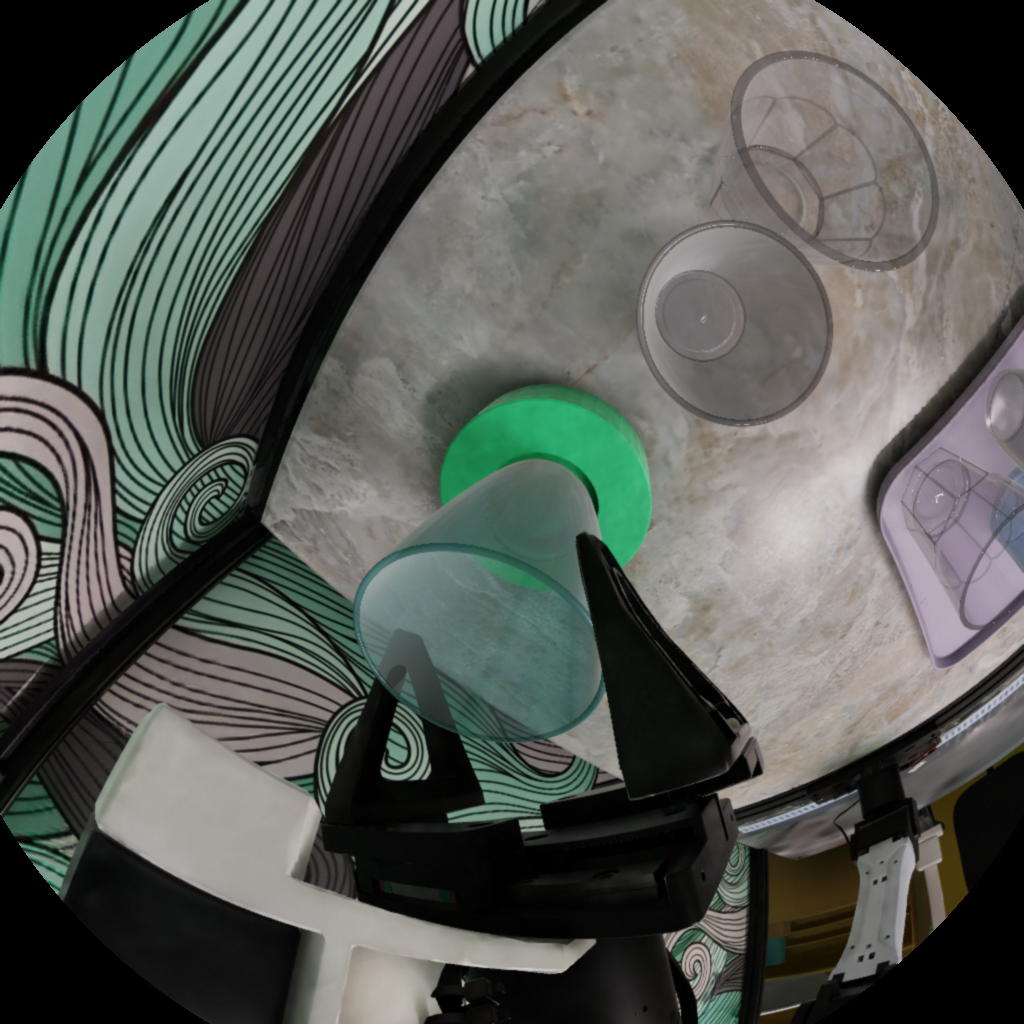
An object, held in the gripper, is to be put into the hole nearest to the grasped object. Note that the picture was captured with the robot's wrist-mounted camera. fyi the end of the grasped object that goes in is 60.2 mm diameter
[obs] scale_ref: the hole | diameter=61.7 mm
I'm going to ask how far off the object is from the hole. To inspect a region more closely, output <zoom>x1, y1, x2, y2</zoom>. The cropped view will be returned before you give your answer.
<zoom>330, 380, 690, 740</zoom>
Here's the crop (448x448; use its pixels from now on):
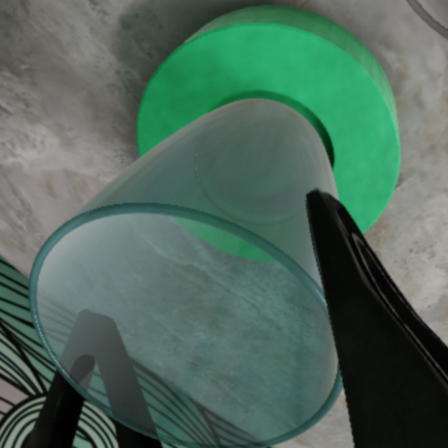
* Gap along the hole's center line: 3.3 mm
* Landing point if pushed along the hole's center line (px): [261, 157]
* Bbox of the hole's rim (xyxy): [193, 90, 334, 216]
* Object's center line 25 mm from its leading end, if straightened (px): [247, 192]

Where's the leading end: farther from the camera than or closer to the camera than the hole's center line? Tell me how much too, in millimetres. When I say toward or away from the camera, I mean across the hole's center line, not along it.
0.3 mm farther
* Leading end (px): [259, 161]
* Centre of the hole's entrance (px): [262, 157]

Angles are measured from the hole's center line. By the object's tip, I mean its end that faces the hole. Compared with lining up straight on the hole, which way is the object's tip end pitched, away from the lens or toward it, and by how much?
Away from the lens, 6°

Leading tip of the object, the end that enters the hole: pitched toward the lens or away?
Away
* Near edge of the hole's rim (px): [287, 95]
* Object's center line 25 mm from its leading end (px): [248, 187]
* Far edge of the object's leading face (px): [238, 213]
